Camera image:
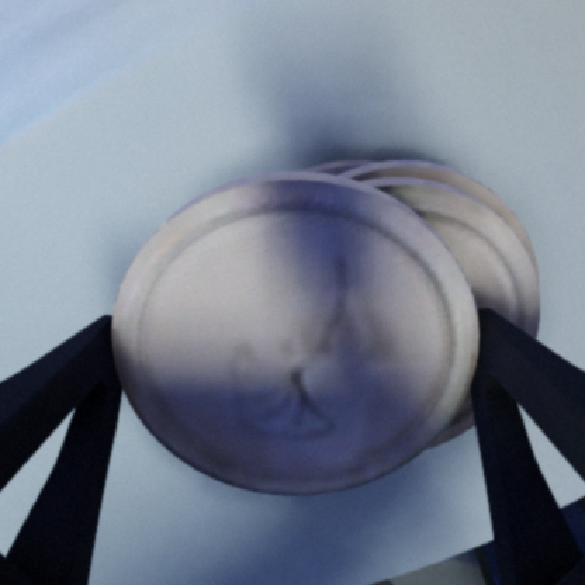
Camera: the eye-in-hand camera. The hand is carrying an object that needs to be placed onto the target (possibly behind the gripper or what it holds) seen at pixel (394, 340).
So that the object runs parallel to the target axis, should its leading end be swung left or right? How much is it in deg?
1° left
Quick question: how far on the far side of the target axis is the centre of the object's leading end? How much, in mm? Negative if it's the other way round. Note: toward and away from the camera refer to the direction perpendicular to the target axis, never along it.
-9.7
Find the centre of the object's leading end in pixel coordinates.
[295, 345]
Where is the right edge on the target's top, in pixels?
[542, 303]
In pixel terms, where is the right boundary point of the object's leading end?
[469, 311]
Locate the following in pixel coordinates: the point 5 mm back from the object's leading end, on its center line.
[294, 356]
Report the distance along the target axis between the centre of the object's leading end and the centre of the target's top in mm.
10.8 mm
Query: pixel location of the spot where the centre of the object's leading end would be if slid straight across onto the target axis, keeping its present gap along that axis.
[402, 362]
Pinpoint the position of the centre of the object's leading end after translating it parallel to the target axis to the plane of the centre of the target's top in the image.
[295, 323]
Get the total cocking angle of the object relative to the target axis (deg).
1
